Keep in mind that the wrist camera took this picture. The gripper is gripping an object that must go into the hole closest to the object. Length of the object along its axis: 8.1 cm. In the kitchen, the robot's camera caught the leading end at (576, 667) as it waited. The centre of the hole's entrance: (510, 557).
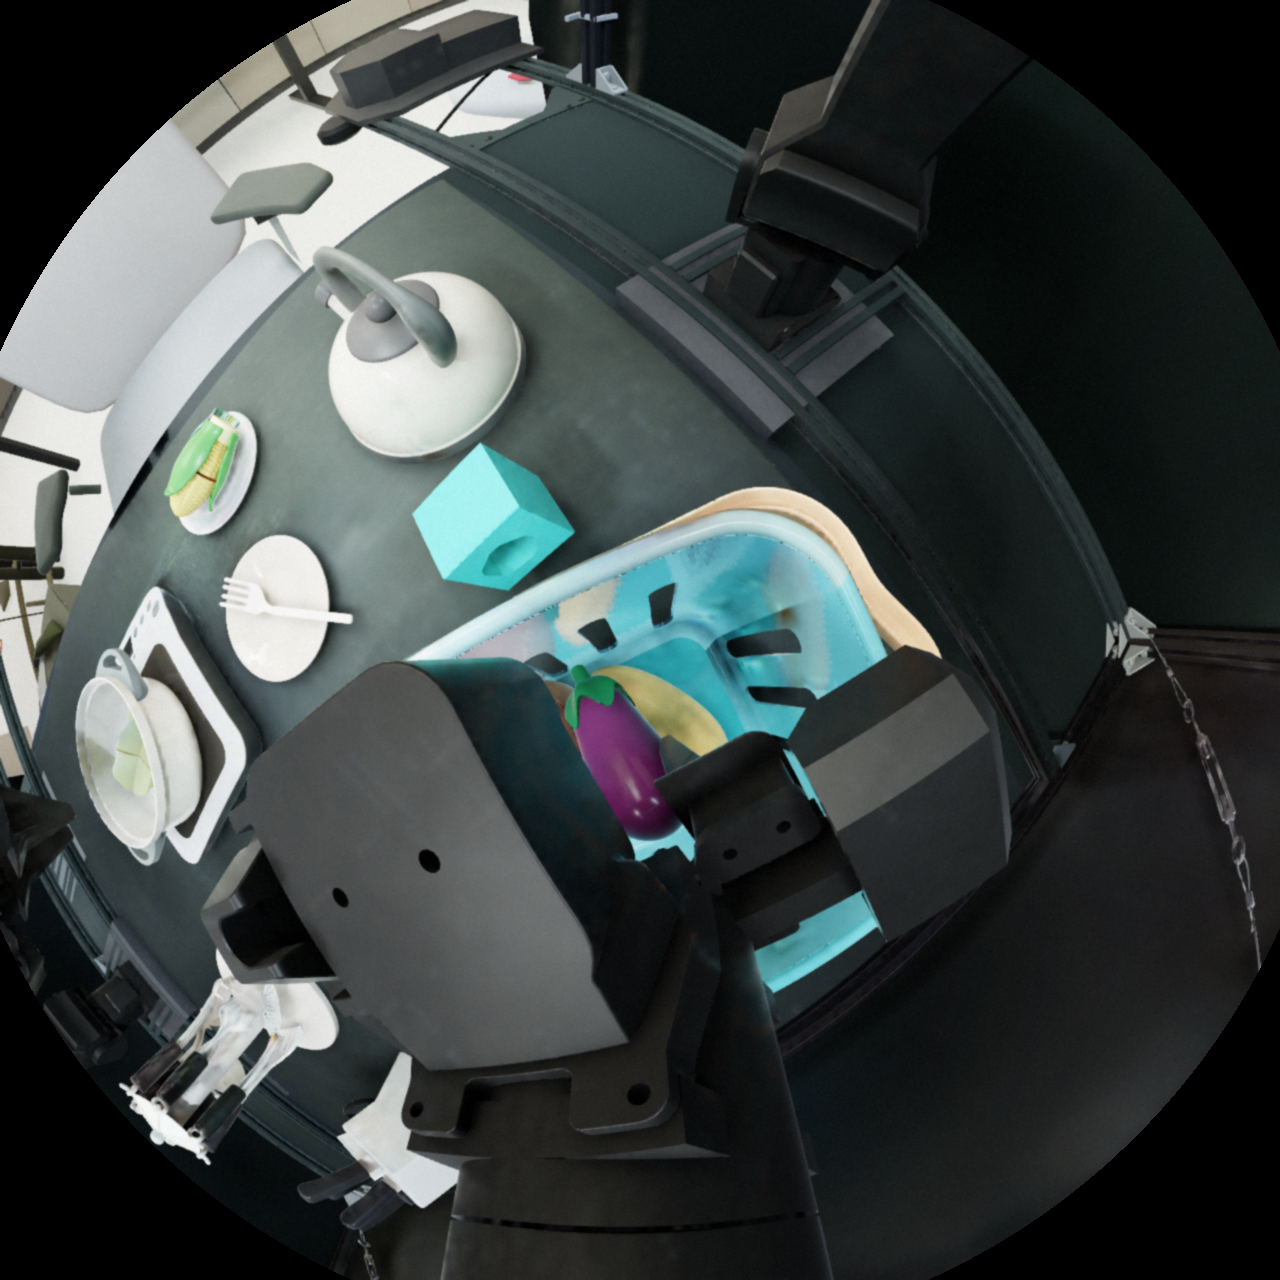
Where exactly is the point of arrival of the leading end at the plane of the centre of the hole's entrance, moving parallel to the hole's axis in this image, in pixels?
(510, 557)
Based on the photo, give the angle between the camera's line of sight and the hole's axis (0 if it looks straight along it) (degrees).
62
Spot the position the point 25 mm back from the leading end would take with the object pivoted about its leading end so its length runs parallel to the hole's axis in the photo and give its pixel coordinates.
(607, 716)
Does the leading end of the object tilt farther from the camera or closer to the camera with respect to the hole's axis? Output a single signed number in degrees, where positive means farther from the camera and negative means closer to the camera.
17
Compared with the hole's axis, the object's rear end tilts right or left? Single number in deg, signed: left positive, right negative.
3
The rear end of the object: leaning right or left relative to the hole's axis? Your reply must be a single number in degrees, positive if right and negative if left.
-3
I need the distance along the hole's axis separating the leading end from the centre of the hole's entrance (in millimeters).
62
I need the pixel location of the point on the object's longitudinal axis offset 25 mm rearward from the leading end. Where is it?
(601, 714)
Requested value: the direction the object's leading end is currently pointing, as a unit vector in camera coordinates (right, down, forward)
[-0.47, -0.74, 0.48]
